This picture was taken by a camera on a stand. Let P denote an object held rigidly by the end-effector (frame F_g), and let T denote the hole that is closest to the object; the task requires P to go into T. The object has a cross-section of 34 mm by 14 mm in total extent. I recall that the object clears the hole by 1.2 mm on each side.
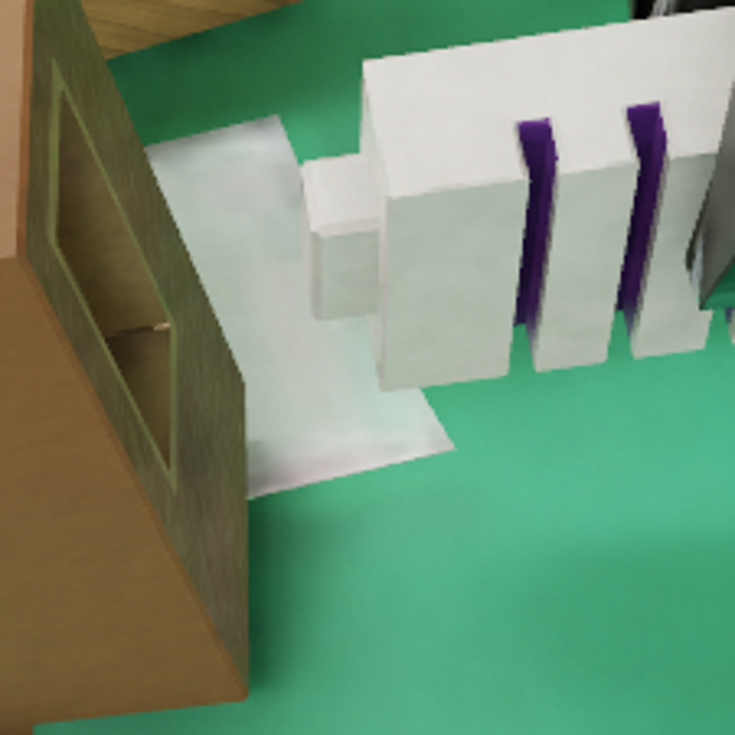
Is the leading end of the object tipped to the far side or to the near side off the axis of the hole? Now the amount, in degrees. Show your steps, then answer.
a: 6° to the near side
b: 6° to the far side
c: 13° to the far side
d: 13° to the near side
If it were straight, the object would be seen about 81° from end-on
It's seen about 94° from end-on
Its rear end leans 94 - 81 = 13° to the far side, so its leading end points to the near side
Answer: d

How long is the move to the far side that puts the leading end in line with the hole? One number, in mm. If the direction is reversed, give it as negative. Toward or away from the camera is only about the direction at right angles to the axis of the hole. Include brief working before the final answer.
Leading end at [306, 243], hole at [117, 286]
Gap along the axis ≈ 15.1 mm
Pushed straight in, it lands at [143, 270]
Its miss has a component of 27.9 px to the far side
Scale that way ≈ 2.47 px/mm
Offset = 27.9 / 2.47 = 11.3 mm
Answer: -11.3

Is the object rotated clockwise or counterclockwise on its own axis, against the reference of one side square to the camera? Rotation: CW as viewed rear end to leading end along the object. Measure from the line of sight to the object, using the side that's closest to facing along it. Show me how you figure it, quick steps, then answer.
Across its leading end, its midline runs from [300, 206] to [313, 281]
Square to the camera, that would run from [300, 199] to [312, 288]
So it's rolled about 32° clockwise
Answer: clockwise

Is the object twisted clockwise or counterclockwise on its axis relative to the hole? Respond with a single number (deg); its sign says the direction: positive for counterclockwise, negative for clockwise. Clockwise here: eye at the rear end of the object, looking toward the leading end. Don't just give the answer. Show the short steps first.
Across its leading end, its midline runs from [300, 206] to [313, 281]
Matched to the hole, that would run from [300, 208] to [312, 279]
So it's rolled about 5° counterclockwise
Answer: 5
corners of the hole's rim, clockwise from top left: [60, 84], [170, 324], [170, 473], [56, 242]
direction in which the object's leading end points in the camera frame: [-0.99, 0.13, 0.10]
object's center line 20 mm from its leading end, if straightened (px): [532, 206]
